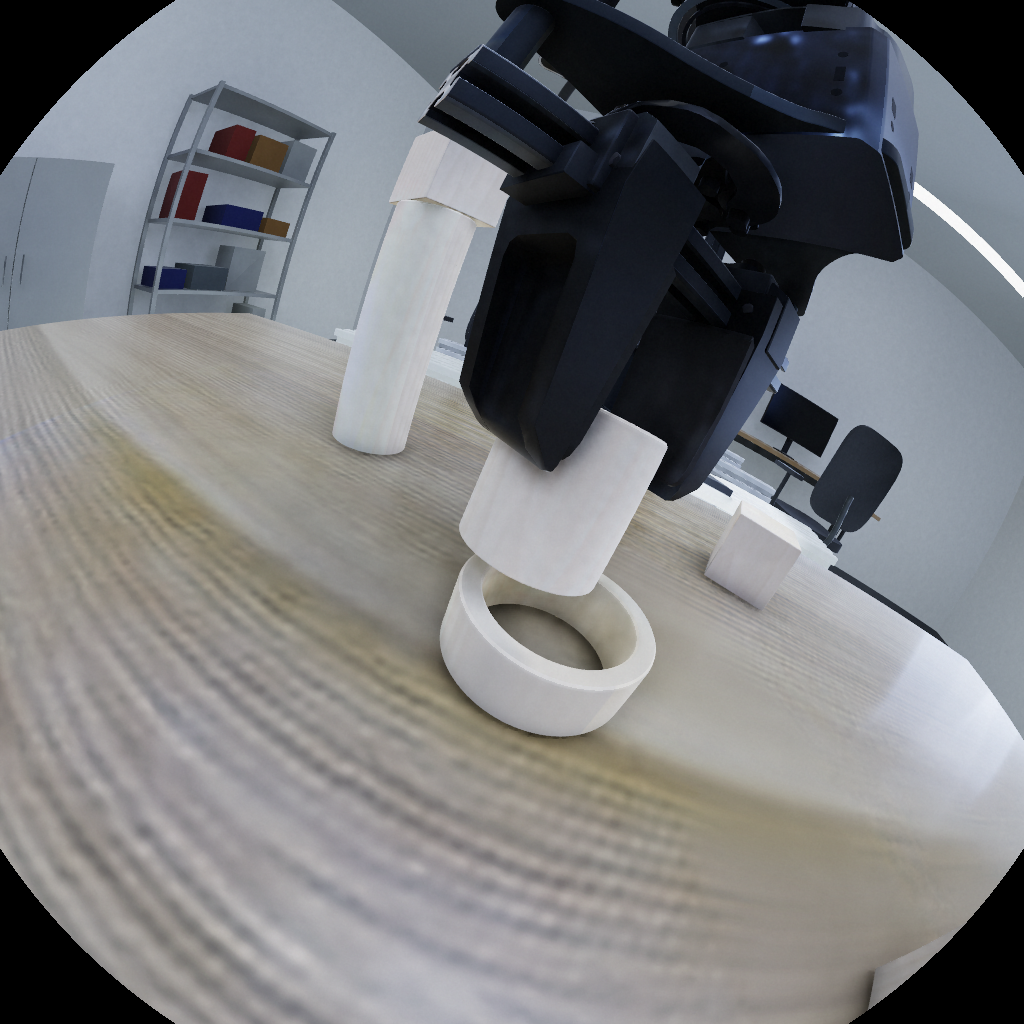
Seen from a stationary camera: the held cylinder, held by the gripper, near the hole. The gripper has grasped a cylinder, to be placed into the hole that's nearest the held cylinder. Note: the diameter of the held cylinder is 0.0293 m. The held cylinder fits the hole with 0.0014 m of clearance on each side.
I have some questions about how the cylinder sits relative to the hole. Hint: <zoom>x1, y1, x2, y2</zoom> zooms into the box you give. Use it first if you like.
<zoom>220, 300, 690, 770</zoom>
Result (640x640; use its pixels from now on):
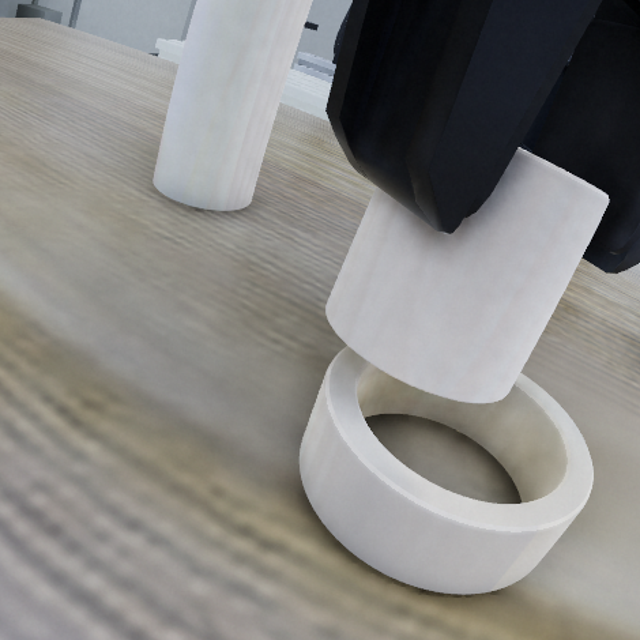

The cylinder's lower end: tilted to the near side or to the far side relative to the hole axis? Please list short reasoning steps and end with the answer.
If it were straight, the cylinder would be seen about 61° from end-on
It's seen about 70° from end-on
Its rear end leans 70 - 61 = 9° to the far side, so its lower end points to the near side
Answer: Near side

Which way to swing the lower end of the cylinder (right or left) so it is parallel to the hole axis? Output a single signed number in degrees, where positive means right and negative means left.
1

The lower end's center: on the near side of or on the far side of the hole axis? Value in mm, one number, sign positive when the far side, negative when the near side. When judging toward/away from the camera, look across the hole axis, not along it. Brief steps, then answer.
Lower end at (419, 344), hole at (468, 414)
Gap along the axis ≈ 4.8 mm
Pushed straight in, it lands at (408, 370)
Its miss has a component of 13.9 px to the far side
Scale that way ≈ 3.64 px/mm
Offset = 13.9 / 3.64 = 3.8 mm
Answer: 3.8

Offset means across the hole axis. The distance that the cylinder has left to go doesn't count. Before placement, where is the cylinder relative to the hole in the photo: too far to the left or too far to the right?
It's too far to the left.

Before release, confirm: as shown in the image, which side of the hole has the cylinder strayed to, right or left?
Left
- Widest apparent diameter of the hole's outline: 229 px
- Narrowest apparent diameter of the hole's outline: 127 px
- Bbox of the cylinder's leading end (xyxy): [324, 294, 508, 404]
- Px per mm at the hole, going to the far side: 3.8
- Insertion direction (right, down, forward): [-0.34, 0.85, 0.41]
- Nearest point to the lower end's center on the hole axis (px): (481, 389)
